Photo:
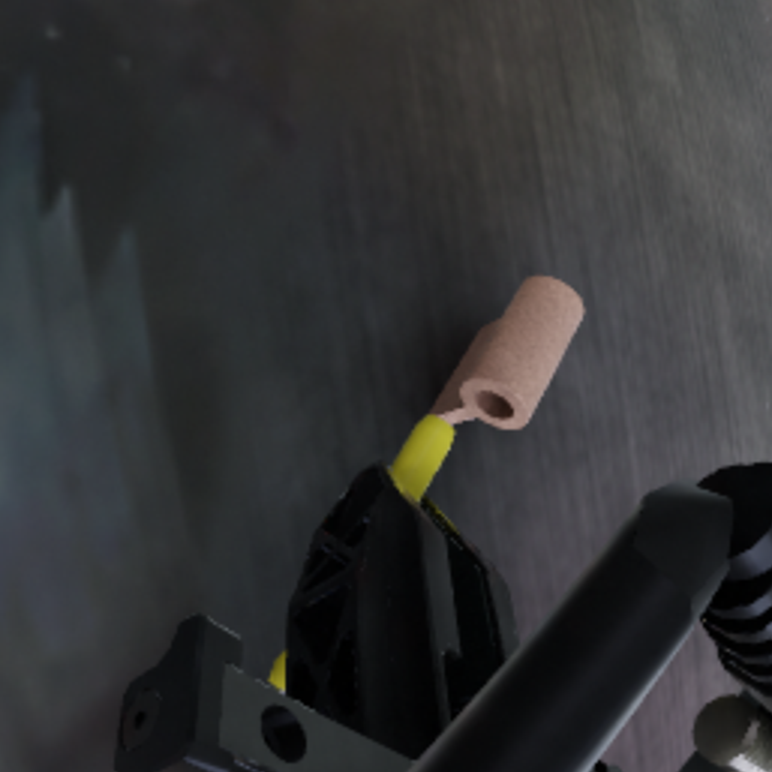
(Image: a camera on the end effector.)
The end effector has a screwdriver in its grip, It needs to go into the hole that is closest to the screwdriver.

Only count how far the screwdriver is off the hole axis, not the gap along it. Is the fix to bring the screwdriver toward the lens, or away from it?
Away from the lens, 3 mm.
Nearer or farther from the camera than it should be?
nearer
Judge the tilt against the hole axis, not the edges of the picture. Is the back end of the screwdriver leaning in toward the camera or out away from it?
away
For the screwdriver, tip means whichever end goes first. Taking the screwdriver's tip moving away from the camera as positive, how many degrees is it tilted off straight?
-11°
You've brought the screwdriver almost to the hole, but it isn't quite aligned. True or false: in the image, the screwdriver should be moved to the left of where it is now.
False
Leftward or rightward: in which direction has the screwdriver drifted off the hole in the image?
Leftward
